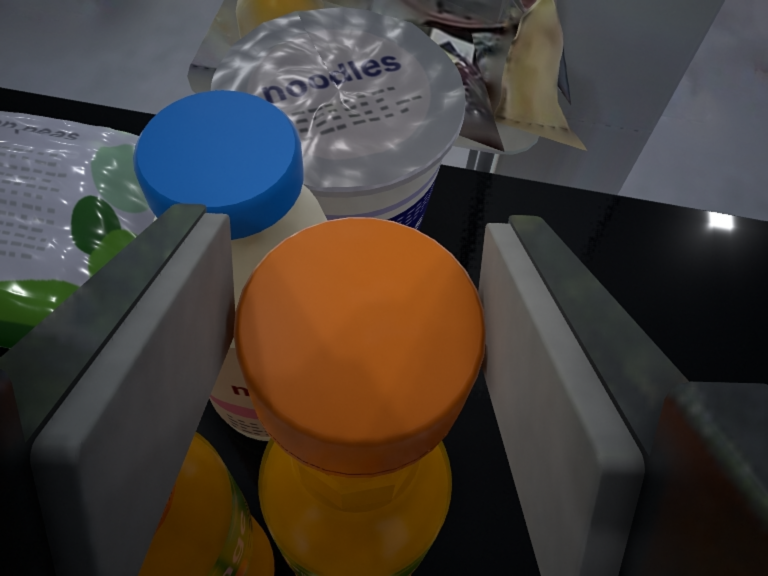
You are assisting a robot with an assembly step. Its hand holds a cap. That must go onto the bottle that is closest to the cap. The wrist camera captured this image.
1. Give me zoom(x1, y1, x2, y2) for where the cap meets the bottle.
zoom(170, 160, 580, 570)
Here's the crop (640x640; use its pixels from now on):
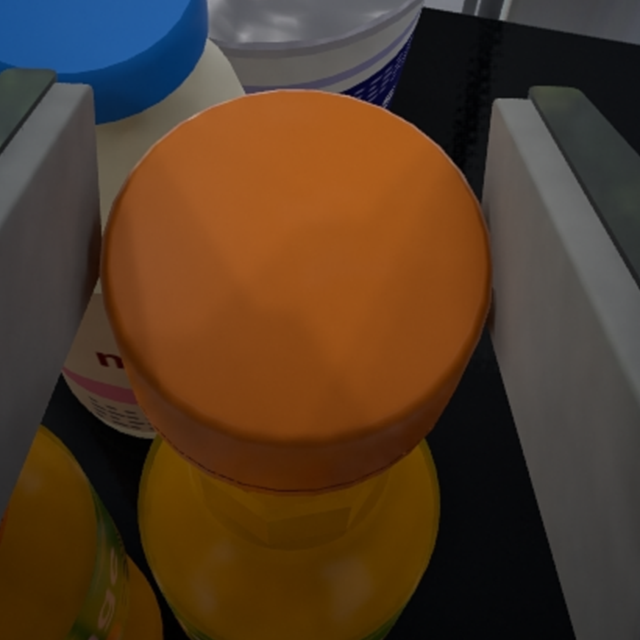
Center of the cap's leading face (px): (294, 325)
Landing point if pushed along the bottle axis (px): (291, 440)

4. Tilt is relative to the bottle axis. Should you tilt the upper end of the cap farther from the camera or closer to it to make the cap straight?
farther

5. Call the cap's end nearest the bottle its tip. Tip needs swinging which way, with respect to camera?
Toward the camera.
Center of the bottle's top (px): (291, 415)

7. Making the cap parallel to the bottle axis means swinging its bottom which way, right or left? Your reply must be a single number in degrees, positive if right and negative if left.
0.8
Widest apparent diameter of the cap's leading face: 339 px
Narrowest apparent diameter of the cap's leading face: 319 px

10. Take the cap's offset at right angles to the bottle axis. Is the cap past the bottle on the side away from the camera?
No
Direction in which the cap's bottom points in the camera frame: [-0.06, 0.46, 0.89]
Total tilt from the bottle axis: 3.3°
